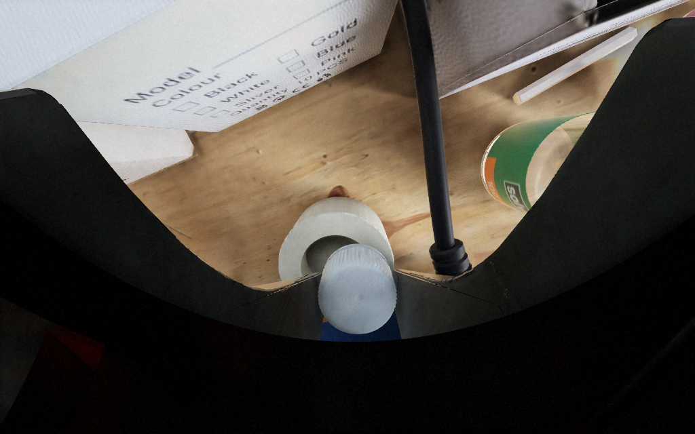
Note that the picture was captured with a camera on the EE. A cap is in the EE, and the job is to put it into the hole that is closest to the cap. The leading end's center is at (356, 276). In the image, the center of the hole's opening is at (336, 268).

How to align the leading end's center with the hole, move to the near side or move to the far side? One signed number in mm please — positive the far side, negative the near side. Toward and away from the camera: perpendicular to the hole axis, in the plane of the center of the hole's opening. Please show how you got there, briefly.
Leading end at (356, 276), hole at (336, 268)
Gap along the axis ≈ 2.4 mm
Pushed straight in, it lands at (356, 273)
Its miss has a component of 4.3 px to the far side
Scale that way ≈ 1.89 px/mm
Offset = 4.3 / 1.89 = 2.3 mm
=> -2.3
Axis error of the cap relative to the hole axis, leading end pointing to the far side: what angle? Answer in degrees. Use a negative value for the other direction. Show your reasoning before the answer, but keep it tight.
Leading end at (356, 276)
20 mm back along its center line: (357, 296)
If it were straight, that would be at (357, 300)
The difference has a component of 3.9 px to the near side
At about 2.2 px/mm, that's 3.9 / 2.2 = 1.8 mm
Its rear end leans asin(1.8 / 20) = 5° that way, so its leading end points to the far side
=> +5
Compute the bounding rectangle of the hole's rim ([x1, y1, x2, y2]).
[300, 235, 371, 299]
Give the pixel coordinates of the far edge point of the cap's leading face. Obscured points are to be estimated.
(355, 307)
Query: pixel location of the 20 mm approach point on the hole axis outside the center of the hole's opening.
(333, 290)
